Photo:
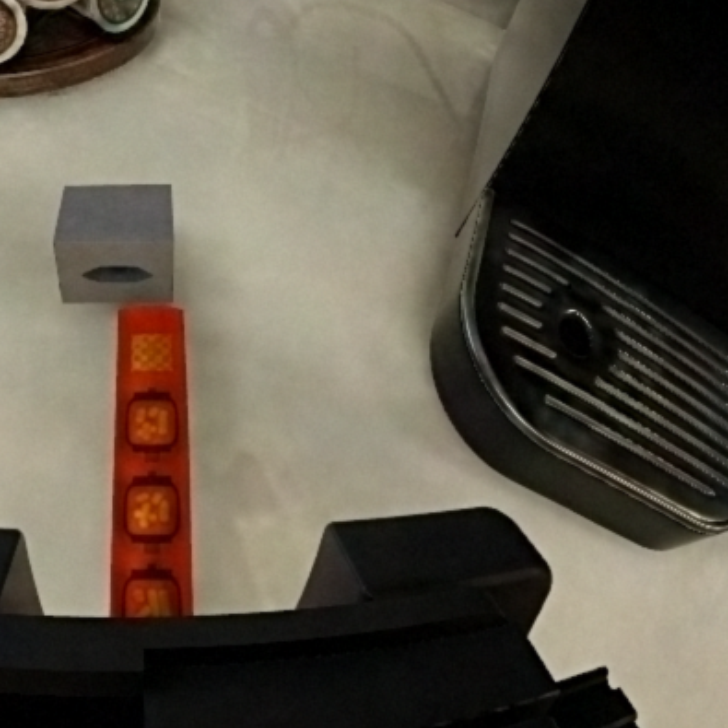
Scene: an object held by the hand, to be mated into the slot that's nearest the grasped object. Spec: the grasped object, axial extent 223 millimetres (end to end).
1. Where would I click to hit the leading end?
(150, 308)

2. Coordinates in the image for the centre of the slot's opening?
(117, 274)

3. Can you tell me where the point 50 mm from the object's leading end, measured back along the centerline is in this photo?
(151, 445)

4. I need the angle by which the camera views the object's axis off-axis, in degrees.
55°

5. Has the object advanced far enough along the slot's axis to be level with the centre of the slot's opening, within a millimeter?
no

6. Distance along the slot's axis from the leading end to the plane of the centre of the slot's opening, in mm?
7 mm

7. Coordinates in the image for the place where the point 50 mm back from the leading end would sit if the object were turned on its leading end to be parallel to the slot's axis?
(150, 430)

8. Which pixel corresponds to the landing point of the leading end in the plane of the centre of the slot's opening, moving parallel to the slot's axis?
(150, 294)

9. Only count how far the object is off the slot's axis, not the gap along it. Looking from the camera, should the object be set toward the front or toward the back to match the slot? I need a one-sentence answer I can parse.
It should be set toward the front.

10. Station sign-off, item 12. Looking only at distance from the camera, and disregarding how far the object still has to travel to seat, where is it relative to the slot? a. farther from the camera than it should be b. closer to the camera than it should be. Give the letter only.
a

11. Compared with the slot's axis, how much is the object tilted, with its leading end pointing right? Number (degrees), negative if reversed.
-1

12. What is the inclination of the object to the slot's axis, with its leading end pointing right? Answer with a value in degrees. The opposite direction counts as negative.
-1

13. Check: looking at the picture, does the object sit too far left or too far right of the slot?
Too far right

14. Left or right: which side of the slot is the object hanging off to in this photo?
right

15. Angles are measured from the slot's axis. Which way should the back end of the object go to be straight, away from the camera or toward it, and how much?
Toward the camera, 10 degrees.
